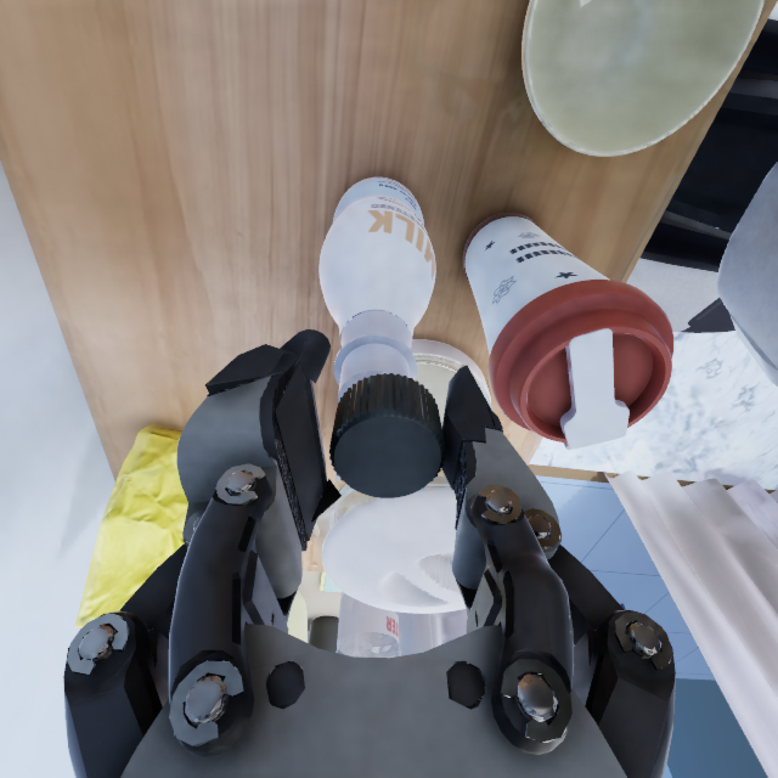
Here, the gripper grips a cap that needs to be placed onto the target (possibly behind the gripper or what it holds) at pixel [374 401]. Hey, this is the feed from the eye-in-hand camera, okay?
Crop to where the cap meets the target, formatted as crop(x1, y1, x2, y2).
crop(310, 230, 570, 490)
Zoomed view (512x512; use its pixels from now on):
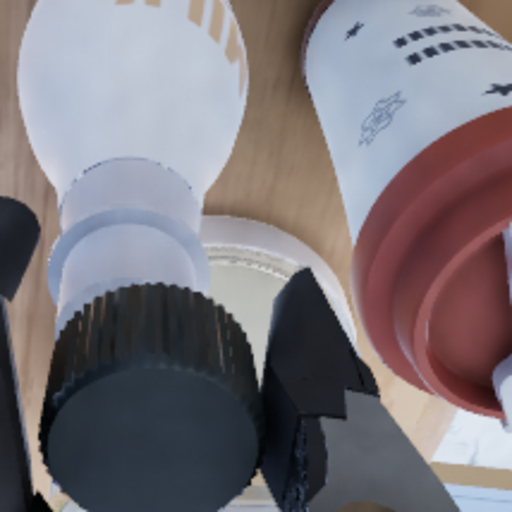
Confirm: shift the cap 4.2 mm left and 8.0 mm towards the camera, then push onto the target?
No. That move goes the wrong way. Swing the cap's tail end 6° away from the camera, pivoting on its leading end. Shift the cap 4.2 mm left and 8.0 mm away from the camera. Then slide it straight on.
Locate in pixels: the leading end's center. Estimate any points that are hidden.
(152, 369)
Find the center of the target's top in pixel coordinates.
(127, 337)
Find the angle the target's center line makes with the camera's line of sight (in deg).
39
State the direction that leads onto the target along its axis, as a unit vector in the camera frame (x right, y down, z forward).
[-0.01, -0.61, 0.80]
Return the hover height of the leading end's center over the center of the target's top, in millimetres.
17.8
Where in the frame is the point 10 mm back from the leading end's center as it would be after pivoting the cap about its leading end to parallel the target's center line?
(153, 414)
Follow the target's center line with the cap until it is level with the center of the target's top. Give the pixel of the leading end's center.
(151, 301)
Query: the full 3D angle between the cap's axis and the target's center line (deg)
6
